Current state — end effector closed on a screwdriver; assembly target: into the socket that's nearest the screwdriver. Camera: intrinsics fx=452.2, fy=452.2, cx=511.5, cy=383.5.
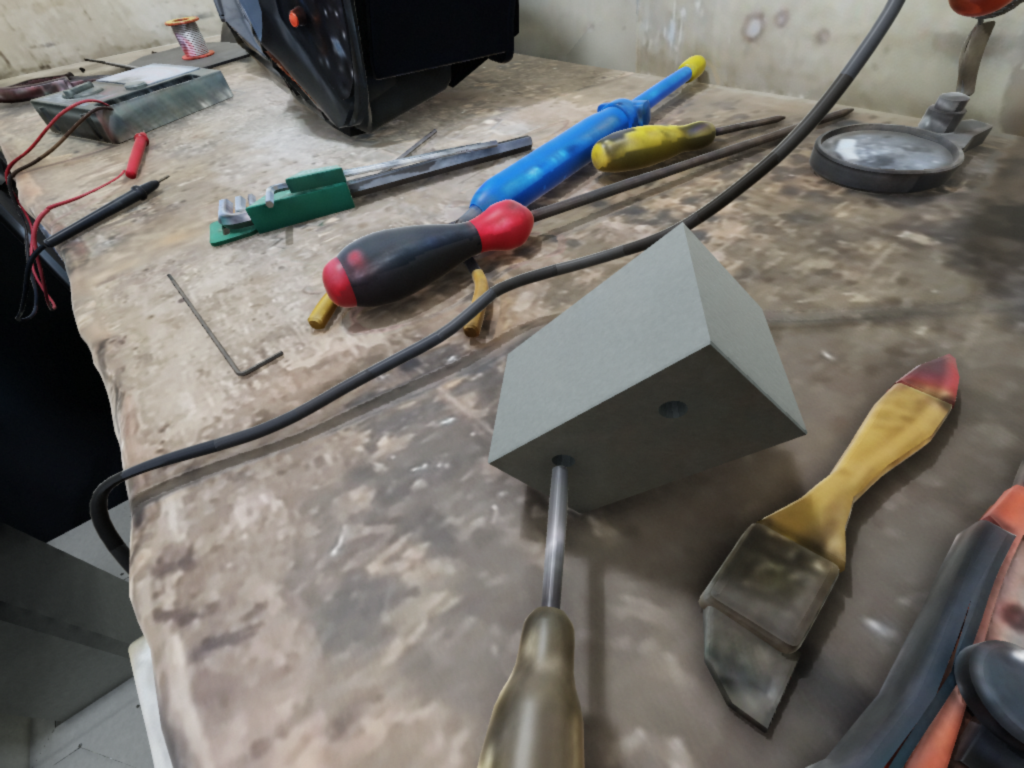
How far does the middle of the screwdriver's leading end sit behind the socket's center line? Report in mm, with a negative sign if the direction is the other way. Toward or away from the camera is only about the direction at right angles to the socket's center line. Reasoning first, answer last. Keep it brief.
Leading end at [560, 468], socket at [563, 460]
Gap along the axis ≈ 2.7 mm
Pushed straight in, it lands at [561, 459]
Its miss has a component of 1.1 px toward the viewer
Scale that way ≈ 1.93 px/mm
Offset = 1.1 / 1.93 = 0.6 mm
Answer: -0.6
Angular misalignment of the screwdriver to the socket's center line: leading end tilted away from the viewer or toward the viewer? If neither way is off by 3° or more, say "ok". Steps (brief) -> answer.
If it were straight, the screwdriver would be seen about 59° from end-on
It's seen about 55° from end-on
Its back end leans 59 - 55 = 4° toward the viewer, so its leading end points away from the viewer
Answer: Away
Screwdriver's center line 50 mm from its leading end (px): [548, 679]
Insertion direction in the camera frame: [0.13, -0.75, 0.65]
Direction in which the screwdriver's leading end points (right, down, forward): [0.12, -0.70, 0.71]
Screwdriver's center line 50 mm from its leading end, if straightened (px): [546, 683]
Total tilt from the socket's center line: 4°
